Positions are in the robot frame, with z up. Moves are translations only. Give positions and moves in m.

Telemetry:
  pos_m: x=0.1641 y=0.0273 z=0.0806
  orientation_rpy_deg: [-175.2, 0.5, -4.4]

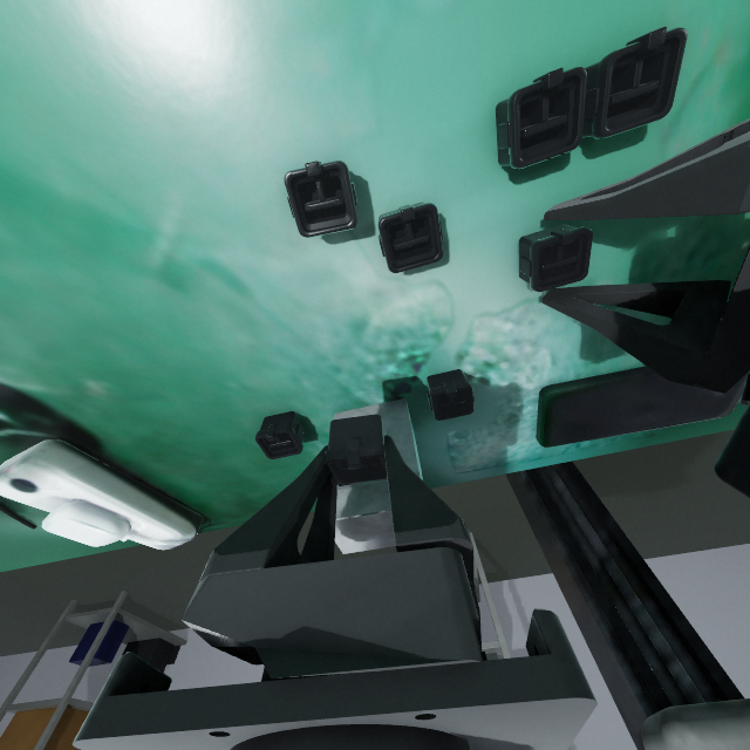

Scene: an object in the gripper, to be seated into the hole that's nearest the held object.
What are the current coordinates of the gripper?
x=0.1641 y=0.0273 z=0.0806
